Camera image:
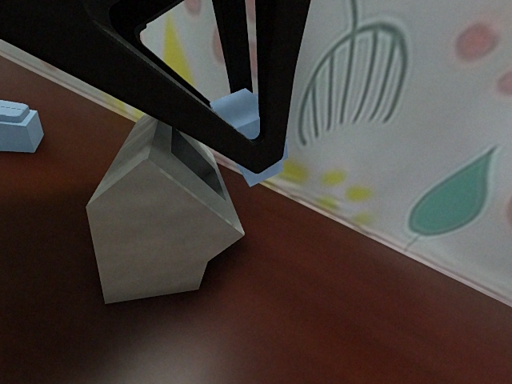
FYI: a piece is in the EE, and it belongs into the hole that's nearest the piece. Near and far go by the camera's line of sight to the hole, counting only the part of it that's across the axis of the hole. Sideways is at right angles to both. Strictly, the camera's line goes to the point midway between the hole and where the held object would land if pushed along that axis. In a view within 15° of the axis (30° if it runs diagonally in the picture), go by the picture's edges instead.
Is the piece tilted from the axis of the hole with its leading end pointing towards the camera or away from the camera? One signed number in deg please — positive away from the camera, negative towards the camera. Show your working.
If it were straight, the piece would be seen about 88° from end-on
It's seen about 95° from end-on
Its back end leans 95 - 88 = 7° away from the camera, so its leading end points towards the camera
=> -7
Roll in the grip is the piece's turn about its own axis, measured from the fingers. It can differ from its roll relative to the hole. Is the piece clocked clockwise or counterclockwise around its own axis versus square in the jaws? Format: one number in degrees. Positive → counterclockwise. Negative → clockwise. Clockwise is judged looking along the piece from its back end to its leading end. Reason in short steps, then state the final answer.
Across its leading end, its midline runs from [217, 114] to [239, 169]
Square in the fingers, that would run from [216, 113] to [240, 171]
So it's rolled about 6° counterclockwise
=> 6
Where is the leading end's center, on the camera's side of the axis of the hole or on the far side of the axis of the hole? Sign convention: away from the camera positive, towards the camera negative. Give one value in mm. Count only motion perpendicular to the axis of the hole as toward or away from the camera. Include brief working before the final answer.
Leading end at [229, 146], hole at [199, 163]
Gap along the axis ≈ 16.7 mm
Pushed straight in, it lands at [203, 166]
Its miss has a component of 0.7 px away from the camera
Scale that way ≈ 0.47 px/mm
Offset = 0.7 / 0.47 = 1.5 mm
=> 1.5
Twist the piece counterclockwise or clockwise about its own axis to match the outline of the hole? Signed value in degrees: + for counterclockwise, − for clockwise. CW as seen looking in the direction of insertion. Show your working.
Across its leading end, its midline runs from [217, 114] to [239, 169]
Matched to the hole, that would run from [216, 113] to [240, 171]
So it's rolled about 8° counterclockwise
=> -8
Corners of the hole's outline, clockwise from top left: [172, 125], [214, 169], [227, 202], [171, 152]
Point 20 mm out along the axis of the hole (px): [232, 137]
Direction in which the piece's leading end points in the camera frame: [-0.89, 0.44, -0.11]
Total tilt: 15°
